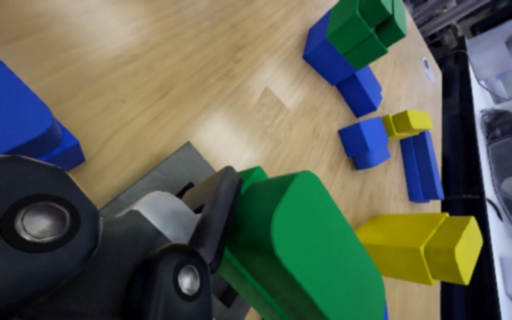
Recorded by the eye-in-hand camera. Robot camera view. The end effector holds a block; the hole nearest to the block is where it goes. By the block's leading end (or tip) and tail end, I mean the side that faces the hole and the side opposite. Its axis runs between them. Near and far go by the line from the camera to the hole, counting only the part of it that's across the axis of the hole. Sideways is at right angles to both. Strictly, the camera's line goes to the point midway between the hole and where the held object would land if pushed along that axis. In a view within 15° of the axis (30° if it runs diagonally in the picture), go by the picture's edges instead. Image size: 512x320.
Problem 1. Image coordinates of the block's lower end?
x=254, y=252

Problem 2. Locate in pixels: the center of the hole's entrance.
x=209, y=244

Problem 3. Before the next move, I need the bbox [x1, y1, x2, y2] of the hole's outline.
[140, 181, 261, 309]

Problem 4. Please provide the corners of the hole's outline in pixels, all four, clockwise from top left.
x=140, y=227, x=190, y=181, x=261, y=256, x=228, y=309

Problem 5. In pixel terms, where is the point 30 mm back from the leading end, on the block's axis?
x=314, y=262

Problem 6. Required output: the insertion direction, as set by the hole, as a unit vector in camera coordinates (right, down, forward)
[-0.56, 0.23, 0.80]

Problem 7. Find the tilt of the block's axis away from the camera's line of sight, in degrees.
40.4°

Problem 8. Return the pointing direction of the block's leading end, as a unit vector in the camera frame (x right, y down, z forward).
[-0.65, 0.22, 0.73]

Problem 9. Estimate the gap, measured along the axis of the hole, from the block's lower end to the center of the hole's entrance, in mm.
36.4 mm

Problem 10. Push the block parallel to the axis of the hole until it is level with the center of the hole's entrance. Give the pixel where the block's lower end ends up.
x=218, y=244

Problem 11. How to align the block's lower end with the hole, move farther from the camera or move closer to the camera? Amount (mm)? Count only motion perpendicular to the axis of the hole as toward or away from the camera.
Closer, 5.4 mm

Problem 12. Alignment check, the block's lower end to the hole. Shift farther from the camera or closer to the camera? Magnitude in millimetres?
Closer, 5.4 mm

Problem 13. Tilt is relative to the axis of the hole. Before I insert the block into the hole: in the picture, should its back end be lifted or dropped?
Dropped

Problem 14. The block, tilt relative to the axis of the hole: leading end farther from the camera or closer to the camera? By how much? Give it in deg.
Closer, 6.0°

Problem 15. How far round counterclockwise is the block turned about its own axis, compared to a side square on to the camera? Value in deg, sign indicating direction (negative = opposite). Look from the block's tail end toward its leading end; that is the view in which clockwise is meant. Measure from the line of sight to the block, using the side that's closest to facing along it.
-30.7
